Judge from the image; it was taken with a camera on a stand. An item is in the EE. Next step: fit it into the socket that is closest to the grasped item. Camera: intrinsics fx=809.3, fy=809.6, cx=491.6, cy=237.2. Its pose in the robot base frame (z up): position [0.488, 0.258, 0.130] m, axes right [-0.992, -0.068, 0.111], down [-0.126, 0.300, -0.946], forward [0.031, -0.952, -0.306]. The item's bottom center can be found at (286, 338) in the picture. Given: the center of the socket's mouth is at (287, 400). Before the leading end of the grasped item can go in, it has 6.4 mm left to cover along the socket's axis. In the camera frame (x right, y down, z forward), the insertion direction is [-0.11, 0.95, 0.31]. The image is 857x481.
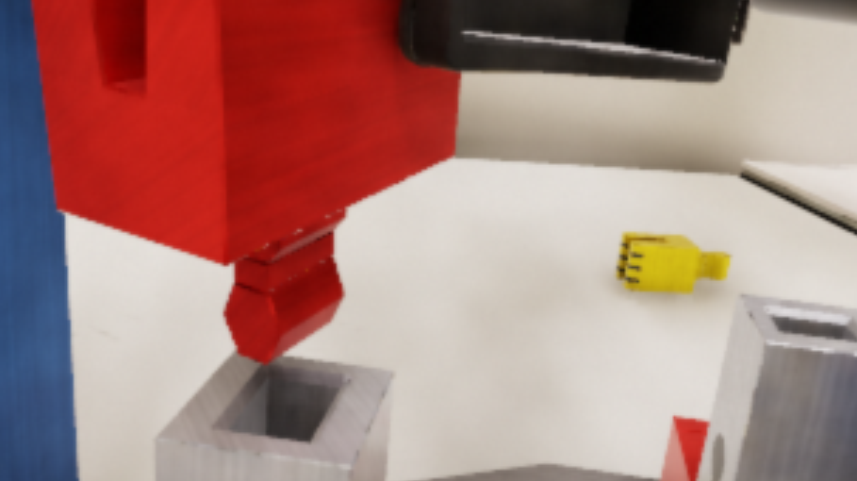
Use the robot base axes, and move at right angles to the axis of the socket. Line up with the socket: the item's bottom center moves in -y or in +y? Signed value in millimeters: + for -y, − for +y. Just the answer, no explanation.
-2.9
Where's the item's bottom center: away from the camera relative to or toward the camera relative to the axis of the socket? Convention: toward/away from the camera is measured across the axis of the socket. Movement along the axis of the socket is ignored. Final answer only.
Away
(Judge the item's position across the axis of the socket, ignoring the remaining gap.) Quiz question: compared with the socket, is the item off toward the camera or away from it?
Away from it
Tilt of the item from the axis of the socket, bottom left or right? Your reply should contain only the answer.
Right
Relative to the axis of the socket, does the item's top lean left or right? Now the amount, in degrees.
2 degrees left
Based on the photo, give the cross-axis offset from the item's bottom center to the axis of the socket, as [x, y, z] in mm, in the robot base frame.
[-1.2, 2.9, 0.0]
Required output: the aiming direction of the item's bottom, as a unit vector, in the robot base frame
[-0.01, -0.09, -1.00]
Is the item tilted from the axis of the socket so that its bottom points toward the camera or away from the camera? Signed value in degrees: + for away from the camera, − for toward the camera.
5
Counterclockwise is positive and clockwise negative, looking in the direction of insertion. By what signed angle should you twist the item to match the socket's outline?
+20°
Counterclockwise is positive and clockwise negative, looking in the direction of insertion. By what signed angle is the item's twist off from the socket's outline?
-20°
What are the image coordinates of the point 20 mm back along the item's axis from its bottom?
(285, 175)
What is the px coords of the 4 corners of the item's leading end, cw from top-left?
(232, 353), (300, 311), (336, 324), (270, 368)
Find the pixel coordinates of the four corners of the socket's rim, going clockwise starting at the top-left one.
(265, 366), (347, 377), (312, 440), (217, 426)
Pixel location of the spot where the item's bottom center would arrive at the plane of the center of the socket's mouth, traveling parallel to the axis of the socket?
(284, 387)
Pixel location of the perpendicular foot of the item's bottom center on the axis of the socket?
(288, 350)
